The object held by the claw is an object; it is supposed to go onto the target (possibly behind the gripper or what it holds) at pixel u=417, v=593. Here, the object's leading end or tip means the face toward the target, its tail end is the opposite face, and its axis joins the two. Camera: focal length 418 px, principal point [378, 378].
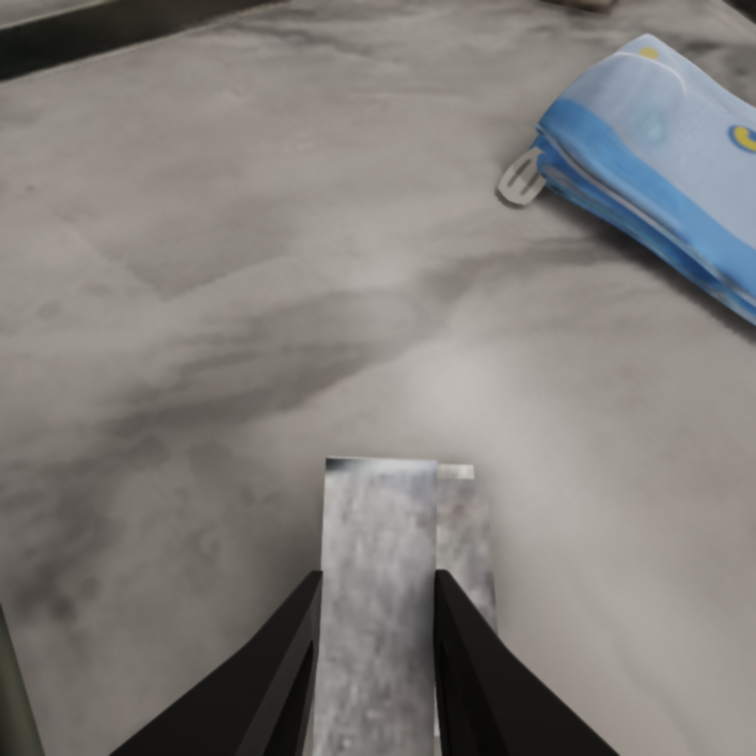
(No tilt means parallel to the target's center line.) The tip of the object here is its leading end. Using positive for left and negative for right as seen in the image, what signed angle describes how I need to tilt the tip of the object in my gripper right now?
5°
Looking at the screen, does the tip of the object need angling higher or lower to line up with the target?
Lower
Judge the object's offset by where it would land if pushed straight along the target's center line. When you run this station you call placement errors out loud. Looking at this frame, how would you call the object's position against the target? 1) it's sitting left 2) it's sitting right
1
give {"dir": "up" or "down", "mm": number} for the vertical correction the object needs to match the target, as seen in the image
{"dir": "down", "mm": 0.8}
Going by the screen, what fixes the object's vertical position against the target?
Bring it lower
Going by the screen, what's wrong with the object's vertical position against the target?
It's high
